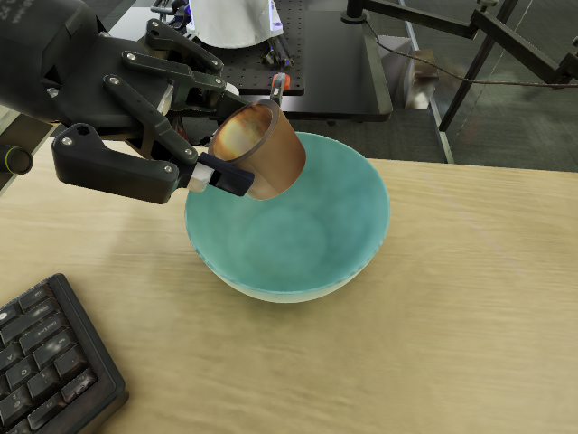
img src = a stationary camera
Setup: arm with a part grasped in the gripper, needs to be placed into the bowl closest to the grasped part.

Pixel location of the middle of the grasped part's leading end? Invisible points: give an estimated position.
(274, 170)
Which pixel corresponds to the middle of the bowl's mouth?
(288, 197)
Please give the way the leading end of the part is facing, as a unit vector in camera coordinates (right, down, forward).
[0.50, 0.51, 0.70]
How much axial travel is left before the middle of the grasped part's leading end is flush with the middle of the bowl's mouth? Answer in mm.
22.1 mm
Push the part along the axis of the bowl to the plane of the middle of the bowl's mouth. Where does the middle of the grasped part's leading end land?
(275, 189)
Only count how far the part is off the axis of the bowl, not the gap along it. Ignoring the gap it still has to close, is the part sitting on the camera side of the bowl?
No
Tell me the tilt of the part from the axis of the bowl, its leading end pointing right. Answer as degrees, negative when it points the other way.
30
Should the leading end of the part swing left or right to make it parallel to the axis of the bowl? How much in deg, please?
Left, 30°
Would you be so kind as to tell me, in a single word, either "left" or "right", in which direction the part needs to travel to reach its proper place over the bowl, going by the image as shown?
right
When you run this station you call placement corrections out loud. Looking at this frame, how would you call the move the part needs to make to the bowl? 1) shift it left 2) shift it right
2
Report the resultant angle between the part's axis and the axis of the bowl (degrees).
30°
